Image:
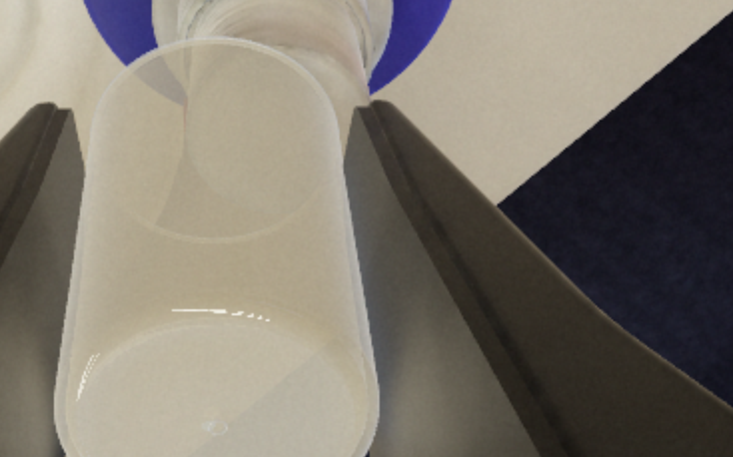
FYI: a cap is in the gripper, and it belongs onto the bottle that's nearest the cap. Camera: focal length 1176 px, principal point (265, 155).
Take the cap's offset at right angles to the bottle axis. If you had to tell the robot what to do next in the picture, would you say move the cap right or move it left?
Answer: I'd say move it right.
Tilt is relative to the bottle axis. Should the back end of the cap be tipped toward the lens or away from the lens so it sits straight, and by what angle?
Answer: Toward the lens, 5.1°
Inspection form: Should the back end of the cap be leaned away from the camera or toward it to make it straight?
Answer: The back end should be leaned 5.1° toward the camera.
